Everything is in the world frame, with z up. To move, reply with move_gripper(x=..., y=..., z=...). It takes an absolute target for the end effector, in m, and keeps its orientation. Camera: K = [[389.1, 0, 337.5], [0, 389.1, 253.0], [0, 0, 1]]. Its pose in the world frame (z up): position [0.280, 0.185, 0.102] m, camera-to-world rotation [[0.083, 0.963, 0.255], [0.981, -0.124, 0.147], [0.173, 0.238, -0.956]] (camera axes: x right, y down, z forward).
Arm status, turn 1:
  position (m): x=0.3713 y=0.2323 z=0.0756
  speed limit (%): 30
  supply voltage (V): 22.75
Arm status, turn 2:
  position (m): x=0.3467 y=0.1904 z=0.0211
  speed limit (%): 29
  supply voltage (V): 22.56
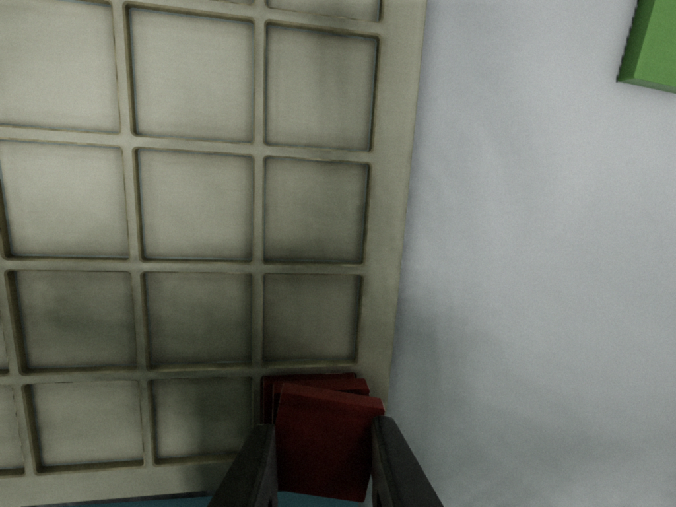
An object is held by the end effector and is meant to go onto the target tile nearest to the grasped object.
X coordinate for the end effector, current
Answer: 0.3467 m

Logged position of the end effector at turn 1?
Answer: x=0.3713 y=0.2323 z=0.0756

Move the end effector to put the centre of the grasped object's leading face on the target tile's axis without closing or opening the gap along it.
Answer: move_gripper(x=0.3489, y=0.1899, z=0.0211)
